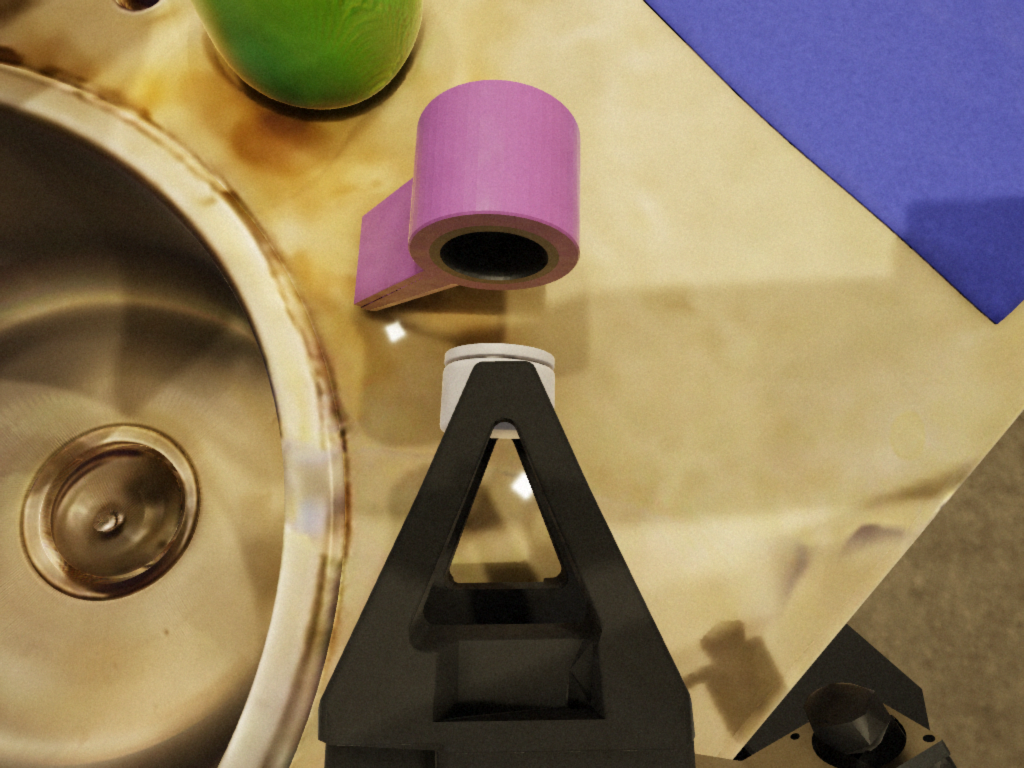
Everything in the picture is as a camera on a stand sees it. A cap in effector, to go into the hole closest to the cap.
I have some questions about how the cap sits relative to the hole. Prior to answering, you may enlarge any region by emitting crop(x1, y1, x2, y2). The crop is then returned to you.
crop(360, 210, 640, 490)
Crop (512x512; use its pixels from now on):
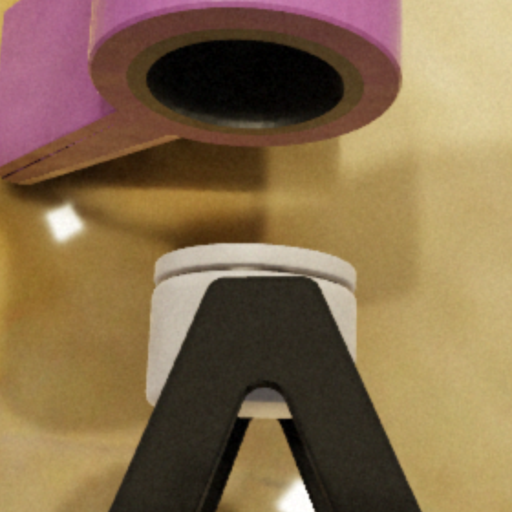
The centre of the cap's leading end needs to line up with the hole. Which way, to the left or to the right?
left
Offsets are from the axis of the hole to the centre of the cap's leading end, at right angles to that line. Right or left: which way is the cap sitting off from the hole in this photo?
right
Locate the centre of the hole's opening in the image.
(245, 88)
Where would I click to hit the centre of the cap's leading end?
(255, 270)
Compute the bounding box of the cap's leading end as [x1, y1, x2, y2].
[155, 242, 355, 292]
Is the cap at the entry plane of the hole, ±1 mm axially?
no
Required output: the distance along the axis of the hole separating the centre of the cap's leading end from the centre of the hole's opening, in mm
30.1
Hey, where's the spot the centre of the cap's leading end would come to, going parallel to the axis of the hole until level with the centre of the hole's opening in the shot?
(262, 87)
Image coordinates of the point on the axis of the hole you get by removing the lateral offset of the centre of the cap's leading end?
(238, 270)
